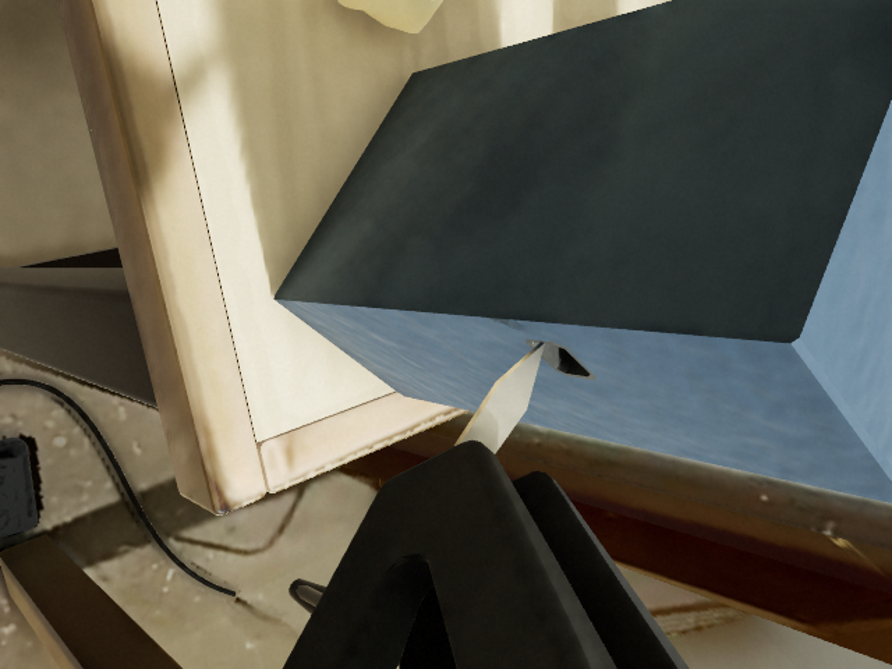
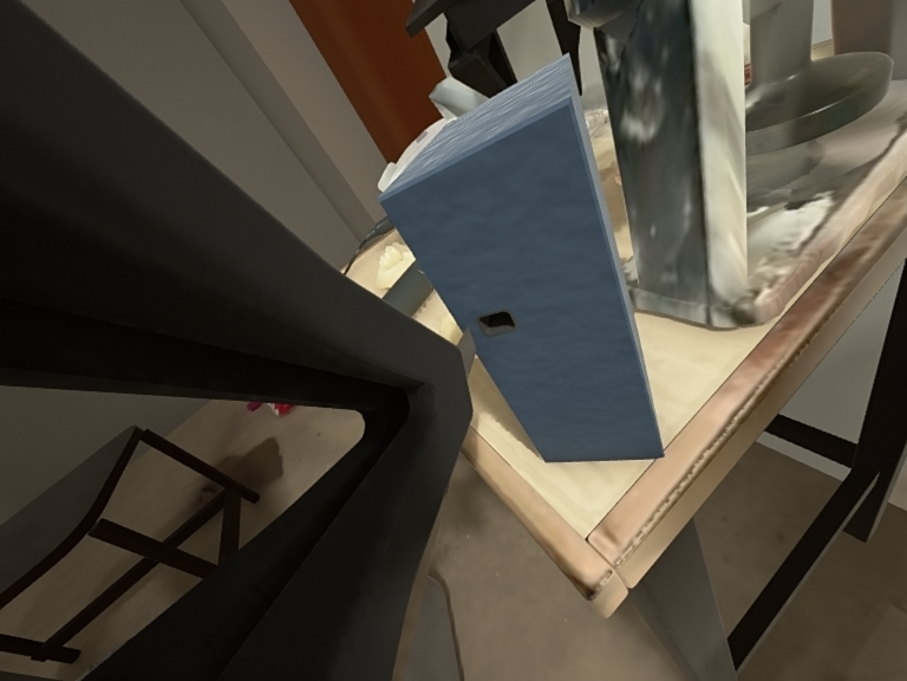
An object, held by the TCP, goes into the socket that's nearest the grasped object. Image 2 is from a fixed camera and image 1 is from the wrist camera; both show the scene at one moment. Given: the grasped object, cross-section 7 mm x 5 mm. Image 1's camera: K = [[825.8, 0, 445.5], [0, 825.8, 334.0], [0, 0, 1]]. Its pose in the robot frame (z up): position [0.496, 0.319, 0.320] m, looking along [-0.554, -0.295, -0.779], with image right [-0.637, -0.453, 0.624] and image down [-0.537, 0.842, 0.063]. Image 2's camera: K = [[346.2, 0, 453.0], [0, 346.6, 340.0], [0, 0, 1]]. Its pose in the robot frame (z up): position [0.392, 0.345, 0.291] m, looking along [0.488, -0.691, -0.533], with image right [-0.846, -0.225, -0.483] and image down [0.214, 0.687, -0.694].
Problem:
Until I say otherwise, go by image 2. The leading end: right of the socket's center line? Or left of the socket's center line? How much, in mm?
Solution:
left, 6 mm
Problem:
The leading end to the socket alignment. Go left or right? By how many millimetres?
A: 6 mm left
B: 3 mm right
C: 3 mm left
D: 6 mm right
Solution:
D
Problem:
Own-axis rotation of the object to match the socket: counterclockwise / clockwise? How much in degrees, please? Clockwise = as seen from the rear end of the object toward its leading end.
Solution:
0°
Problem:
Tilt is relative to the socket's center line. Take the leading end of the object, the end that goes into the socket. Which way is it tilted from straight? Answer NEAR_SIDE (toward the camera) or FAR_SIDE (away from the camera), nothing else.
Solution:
NEAR_SIDE
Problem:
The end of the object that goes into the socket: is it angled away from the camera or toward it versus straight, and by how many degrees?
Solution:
Toward the camera, 7°
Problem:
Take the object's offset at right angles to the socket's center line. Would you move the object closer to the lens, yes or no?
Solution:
Yes
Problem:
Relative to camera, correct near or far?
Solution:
Near
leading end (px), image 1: (543, 342)
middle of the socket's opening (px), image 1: (560, 359)
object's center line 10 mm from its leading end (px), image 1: (501, 407)
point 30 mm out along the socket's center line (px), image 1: (459, 568)
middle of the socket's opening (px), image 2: (496, 323)
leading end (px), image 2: (469, 325)
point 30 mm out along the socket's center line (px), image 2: (473, 432)
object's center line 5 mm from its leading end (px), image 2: (465, 341)
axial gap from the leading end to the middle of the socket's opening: 1 mm
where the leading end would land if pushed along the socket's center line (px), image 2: (470, 323)
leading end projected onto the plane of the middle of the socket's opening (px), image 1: (546, 336)
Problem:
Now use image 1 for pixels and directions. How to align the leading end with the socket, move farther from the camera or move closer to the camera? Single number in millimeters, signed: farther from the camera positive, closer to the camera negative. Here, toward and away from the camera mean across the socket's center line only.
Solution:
6
